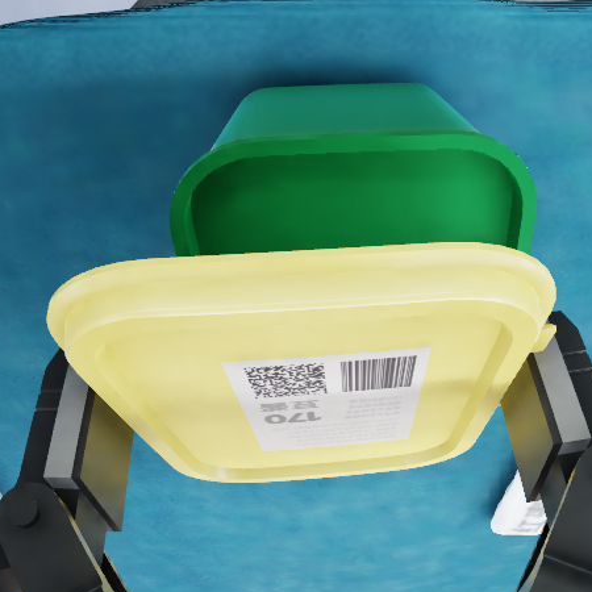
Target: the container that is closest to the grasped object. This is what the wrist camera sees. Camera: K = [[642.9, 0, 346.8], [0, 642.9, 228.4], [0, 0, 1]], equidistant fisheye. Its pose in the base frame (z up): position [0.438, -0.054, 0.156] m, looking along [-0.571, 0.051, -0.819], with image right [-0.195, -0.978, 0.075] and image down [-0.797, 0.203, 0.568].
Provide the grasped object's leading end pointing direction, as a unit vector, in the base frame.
[0.33, -0.05, -0.94]
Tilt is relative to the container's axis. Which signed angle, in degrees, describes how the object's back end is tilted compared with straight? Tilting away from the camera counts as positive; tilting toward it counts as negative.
+20°
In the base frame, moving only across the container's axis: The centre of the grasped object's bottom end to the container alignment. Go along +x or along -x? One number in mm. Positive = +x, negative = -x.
-8
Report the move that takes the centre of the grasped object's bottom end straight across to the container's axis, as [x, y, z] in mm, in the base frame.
[-8.0, -9.4, 0.0]
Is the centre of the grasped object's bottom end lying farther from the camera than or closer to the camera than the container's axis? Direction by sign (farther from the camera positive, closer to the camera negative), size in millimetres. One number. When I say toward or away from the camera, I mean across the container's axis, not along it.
-7
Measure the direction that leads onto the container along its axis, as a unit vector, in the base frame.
[0.00, 0.00, -1.00]
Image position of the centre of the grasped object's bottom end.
(315, 392)
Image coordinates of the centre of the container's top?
(360, 326)
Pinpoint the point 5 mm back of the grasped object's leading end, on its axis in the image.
(317, 417)
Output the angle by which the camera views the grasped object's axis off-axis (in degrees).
69 deg
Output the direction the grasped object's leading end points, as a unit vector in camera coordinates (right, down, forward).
[-0.08, -0.81, 0.58]
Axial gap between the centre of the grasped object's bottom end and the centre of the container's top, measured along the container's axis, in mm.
24 mm
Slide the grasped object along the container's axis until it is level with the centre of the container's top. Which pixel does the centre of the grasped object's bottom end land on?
(311, 309)
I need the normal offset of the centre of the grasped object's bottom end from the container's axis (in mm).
12 mm
